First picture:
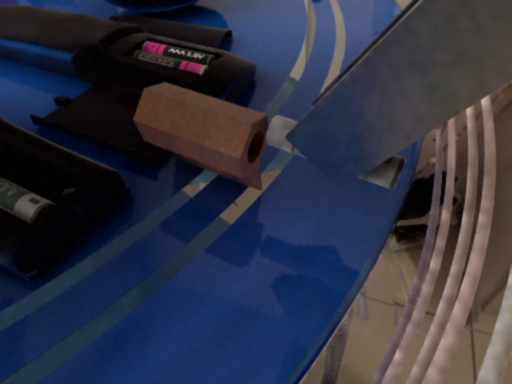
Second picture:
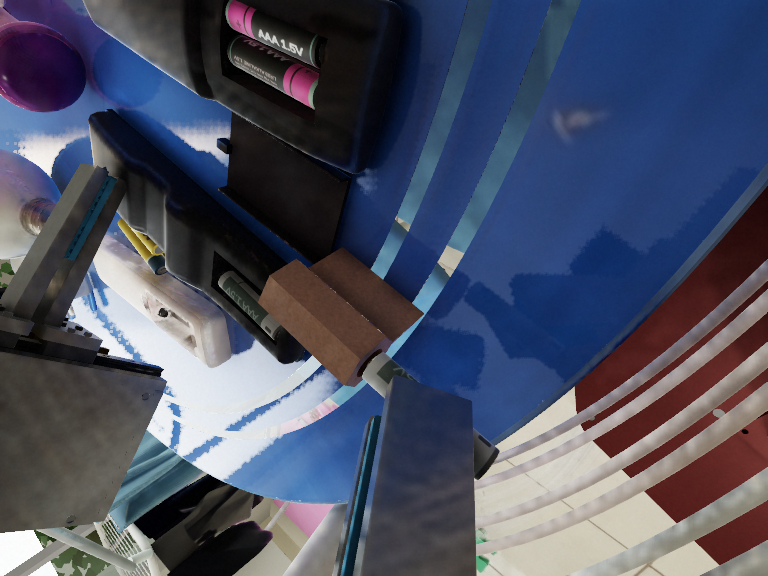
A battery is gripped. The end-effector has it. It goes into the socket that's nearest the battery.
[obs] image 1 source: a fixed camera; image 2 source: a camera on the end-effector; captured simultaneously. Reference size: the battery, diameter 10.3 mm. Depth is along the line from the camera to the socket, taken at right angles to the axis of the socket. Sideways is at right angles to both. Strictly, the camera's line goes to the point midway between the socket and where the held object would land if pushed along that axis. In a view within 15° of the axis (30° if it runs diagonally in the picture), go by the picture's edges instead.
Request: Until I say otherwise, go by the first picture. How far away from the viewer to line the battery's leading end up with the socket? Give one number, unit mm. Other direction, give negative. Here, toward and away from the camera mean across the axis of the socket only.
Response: -1.6
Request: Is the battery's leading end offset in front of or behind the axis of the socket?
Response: behind
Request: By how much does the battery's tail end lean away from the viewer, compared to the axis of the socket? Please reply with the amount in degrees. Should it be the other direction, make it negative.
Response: 1
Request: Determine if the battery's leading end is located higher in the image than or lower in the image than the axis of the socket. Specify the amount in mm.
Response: higher, 7.3 mm
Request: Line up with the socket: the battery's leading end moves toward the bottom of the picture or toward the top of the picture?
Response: down
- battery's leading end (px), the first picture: (269, 128)
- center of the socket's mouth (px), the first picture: (255, 146)
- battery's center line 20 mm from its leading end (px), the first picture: (324, 148)
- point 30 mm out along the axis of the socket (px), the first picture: (340, 176)
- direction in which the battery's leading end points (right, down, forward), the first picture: [-0.89, -0.36, 0.29]
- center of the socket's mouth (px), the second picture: (369, 363)
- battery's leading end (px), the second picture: (370, 362)
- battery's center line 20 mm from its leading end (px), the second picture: (420, 406)
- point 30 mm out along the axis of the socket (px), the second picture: (441, 428)
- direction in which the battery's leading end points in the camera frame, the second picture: [-0.75, -0.59, 0.31]
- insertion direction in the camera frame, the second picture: [-0.73, -0.60, 0.33]
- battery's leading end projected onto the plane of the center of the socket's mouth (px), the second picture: (365, 358)
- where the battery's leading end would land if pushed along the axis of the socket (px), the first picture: (264, 126)
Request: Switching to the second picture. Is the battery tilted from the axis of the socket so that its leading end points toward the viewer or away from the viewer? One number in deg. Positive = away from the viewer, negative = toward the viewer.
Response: -1
